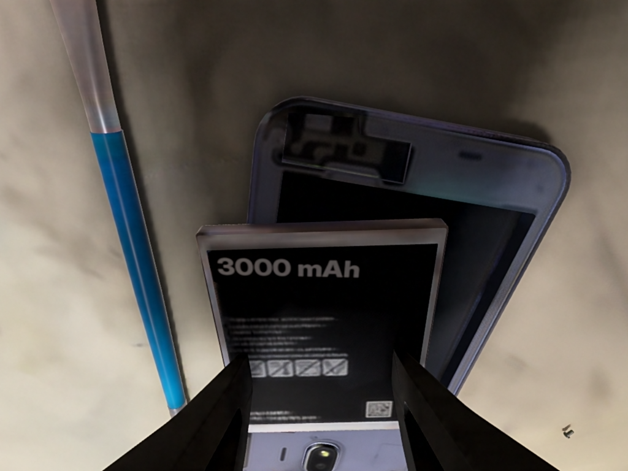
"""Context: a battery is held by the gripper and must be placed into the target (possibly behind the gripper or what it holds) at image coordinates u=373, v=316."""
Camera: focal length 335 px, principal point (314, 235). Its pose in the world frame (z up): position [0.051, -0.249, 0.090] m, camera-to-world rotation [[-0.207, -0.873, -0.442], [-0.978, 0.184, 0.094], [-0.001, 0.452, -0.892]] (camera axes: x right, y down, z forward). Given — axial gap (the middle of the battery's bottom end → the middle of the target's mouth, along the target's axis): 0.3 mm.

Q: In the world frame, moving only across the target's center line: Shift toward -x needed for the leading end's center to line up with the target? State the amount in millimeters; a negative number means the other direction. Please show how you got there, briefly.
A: Move to the right ≈ 15.9 mm, along [-0.06, -1.00, 0.00]
Move away from the viewer ≈ -5.6 mm, along [-1.00, 0.06, 0.00]
x: 15.9 × -0.06 + -5.6 × -1.0 = 4.6 mm
=> -4.6
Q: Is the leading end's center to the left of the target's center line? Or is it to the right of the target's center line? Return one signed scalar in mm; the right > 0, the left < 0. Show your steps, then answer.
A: Leading end at (323, 336), target at (373, 316)
Gap along the axis ≈ 0.3 mm
Pushed straight in, it lands at (323, 335)
Its miss has a component of 52.0 px to the left
Scale that way ≈ 3.27 px/mm
Offset = 52.0 / 3.27 = 15.9 mm
=> -15.9
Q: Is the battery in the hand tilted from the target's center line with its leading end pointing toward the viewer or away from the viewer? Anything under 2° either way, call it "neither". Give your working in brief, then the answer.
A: Leading end at (323, 336)
10 mm back along its center line: (324, 362)
If it were straight, that would be at (324, 362)
The difference has a component of 0.1 px away from the viewer
At about 2.55 px/mm, that's 0.1 / 2.55 = 0.0 mm
Its rear end leans asin(0.0 / 10) = 0° that way
=> neither
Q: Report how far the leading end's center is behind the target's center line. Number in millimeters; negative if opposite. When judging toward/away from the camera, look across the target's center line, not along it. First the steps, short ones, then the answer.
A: Leading end at (323, 336), target at (373, 316)
Gap along the axis ≈ 0.3 mm
Pushed straight in, it lands at (323, 335)
Its miss has a component of 13.9 px away from the viewer
Scale that way ≈ 2.5 px/mm
Offset = 13.9 / 2.5 = 5.6 mm
=> +5.6
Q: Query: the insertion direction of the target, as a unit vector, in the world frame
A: [0.00, 0.00, -1.00]
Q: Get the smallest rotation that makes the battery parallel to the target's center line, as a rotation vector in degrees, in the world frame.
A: [0, 0, 0]
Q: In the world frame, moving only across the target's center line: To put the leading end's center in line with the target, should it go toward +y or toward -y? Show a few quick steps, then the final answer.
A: Move to the right ≈ 15.9 mm, along [-0.06, -1.00, 0.00]
Move away from the viewer ≈ -5.6 mm, along [-1.00, 0.06, 0.00]
y: 15.9 × -1.0 + -5.6 × 0.06 = -16.2 mm
=> -y
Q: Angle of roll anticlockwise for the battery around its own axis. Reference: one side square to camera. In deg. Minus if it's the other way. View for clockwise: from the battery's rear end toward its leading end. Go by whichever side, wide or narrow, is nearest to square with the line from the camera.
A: 0
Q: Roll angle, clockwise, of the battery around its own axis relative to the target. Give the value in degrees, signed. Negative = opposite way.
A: -12
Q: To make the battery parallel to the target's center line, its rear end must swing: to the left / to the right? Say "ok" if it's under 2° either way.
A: ok
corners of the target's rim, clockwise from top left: (281, 170), (538, 213), (435, 413), (252, 392)
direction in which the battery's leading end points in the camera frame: [0.00, -0.46, 0.89]
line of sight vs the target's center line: 41°
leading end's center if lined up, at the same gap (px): (373, 317)
